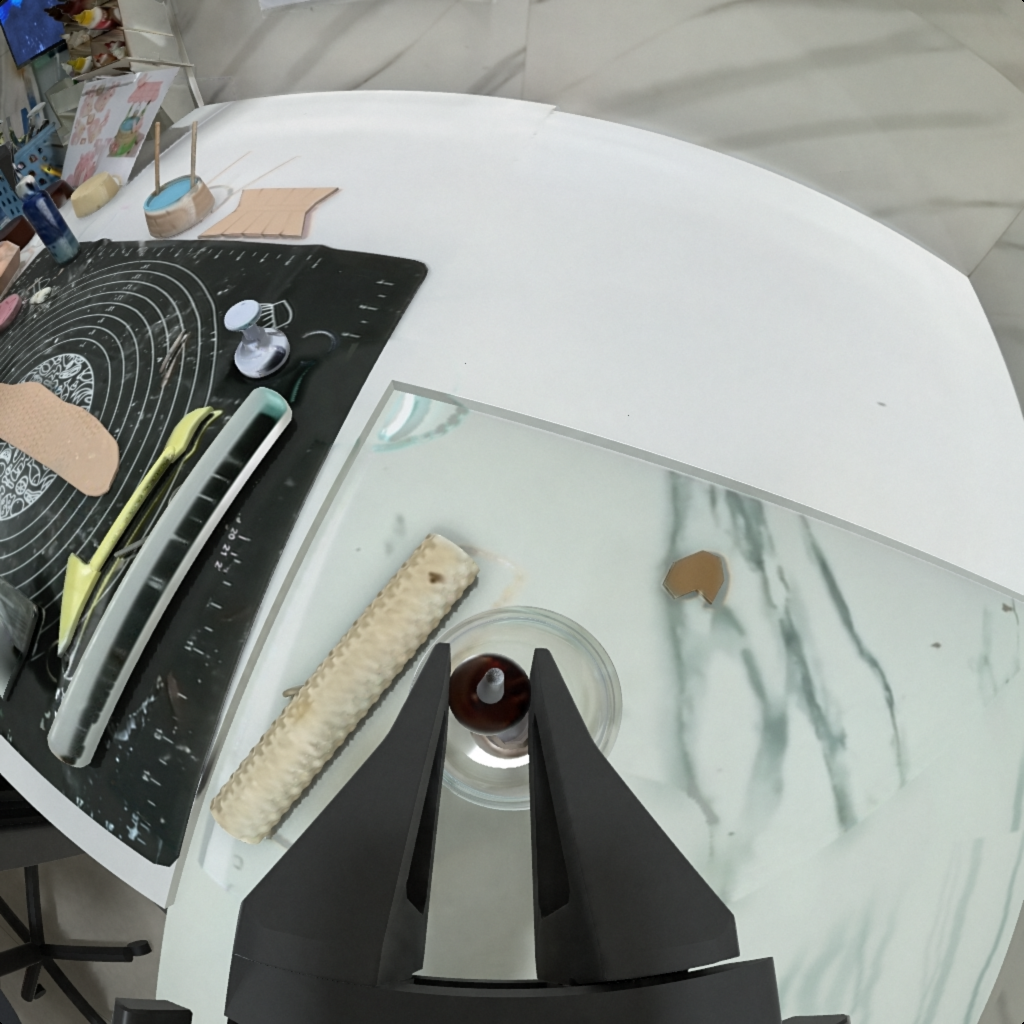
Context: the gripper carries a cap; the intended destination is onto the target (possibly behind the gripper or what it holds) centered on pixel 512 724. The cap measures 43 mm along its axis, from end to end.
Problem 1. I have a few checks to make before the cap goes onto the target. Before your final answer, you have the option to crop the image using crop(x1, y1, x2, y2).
crop(390, 590, 590, 790)
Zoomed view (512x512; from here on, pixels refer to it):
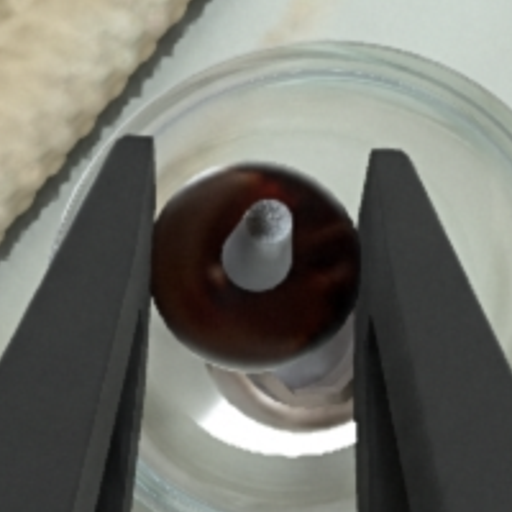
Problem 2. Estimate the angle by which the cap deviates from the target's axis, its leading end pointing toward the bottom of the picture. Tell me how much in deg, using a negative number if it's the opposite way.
5
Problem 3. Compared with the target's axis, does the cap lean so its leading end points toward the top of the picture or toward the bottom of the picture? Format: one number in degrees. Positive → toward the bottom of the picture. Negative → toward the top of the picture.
5
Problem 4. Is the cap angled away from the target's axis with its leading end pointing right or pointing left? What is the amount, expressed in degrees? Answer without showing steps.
1° left
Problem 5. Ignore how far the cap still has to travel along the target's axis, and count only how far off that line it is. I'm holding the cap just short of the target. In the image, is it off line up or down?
up
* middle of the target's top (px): (313, 343)
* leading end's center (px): (249, 277)
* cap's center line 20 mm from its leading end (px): (256, 256)
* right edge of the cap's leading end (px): (347, 278)
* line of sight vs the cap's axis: 6°
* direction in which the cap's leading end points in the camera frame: [-0.08, 0.46, 0.89]
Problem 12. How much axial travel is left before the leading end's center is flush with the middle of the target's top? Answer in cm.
Can't tell exactly when looking along the axis: roughly 0.1 to 1.7 cm. A look from the side would settle it.
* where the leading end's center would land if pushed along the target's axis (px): (248, 279)
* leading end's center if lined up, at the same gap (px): (320, 346)
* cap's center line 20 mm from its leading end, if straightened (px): (251, 274)
